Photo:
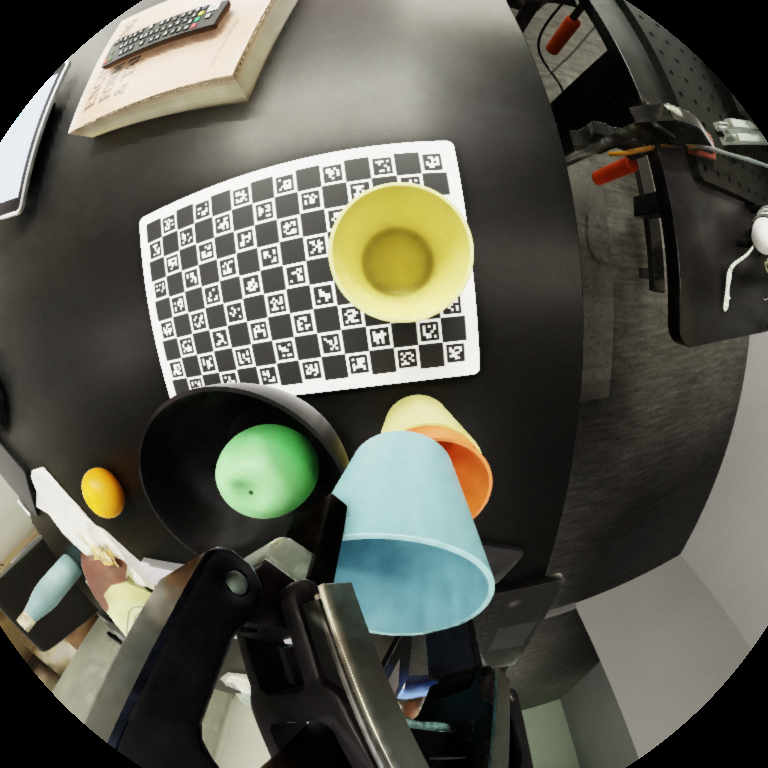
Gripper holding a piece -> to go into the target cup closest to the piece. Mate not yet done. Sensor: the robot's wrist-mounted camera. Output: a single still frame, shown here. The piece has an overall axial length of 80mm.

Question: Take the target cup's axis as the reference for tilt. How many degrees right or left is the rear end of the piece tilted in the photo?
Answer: 6° left.
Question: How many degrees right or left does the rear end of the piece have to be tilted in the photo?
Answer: 6° right.
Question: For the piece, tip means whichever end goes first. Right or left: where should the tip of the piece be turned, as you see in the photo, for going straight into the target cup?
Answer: left
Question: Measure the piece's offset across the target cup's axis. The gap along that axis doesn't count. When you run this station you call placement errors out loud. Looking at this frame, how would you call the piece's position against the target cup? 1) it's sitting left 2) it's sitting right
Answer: 1
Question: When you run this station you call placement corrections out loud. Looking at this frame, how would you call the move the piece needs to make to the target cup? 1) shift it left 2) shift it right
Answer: 2
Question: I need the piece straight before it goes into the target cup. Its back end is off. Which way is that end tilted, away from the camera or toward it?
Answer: Away from the camera.
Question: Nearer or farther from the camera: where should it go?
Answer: farther
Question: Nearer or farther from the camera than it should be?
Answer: nearer
